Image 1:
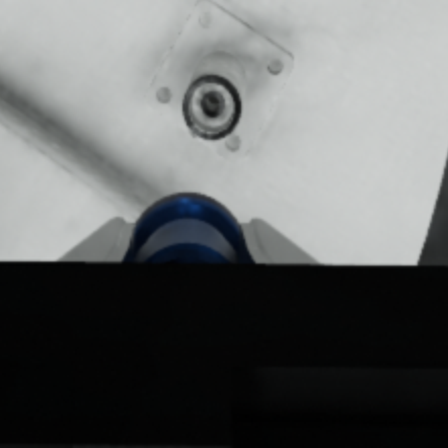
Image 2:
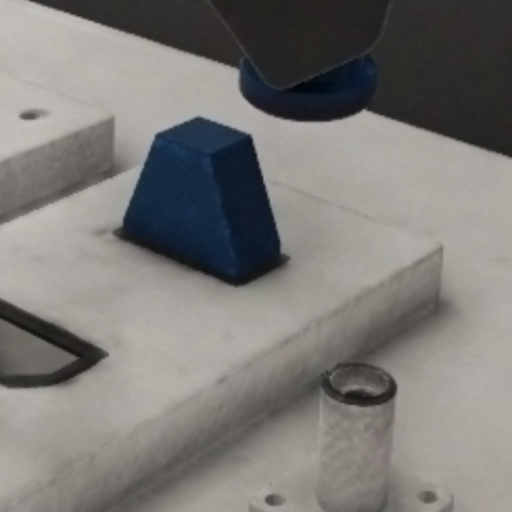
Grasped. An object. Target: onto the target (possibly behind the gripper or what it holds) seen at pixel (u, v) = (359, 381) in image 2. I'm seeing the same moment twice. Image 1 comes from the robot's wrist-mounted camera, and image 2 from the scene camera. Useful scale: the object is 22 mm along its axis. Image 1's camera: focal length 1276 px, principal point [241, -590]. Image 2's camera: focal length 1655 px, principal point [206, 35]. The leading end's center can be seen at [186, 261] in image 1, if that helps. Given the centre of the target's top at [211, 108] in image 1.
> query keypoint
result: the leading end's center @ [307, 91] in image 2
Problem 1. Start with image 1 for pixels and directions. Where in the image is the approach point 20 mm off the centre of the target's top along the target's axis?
[199, 152]
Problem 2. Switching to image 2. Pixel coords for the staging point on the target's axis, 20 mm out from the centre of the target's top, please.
[370, 217]
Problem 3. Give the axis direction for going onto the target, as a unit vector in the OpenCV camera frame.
[-0.03, 0.94, 0.33]
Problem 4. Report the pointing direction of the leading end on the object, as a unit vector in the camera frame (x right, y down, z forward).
[-0.02, 0.91, 0.42]
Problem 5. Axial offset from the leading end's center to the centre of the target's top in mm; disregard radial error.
34 mm
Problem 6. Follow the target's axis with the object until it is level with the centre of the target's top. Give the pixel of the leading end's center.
[293, 372]
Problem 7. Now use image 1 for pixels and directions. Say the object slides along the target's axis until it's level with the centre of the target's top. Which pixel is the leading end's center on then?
[209, 166]
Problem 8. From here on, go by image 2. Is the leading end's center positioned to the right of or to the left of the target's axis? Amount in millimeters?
left, 7 mm
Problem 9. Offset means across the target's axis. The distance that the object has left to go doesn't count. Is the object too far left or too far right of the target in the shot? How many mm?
Left, 7 mm
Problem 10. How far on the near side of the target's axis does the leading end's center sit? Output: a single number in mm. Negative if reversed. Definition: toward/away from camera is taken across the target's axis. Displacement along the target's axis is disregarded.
-1
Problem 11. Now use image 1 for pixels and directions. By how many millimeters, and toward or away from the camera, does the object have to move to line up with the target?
7 mm toward the camera.
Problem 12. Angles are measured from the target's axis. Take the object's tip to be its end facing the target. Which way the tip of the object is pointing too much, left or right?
It points too much to the left.
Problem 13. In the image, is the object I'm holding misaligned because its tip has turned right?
No
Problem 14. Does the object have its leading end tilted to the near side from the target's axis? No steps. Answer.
no
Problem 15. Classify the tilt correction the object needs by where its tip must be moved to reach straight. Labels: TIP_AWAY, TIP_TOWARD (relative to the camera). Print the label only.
TIP_TOWARD
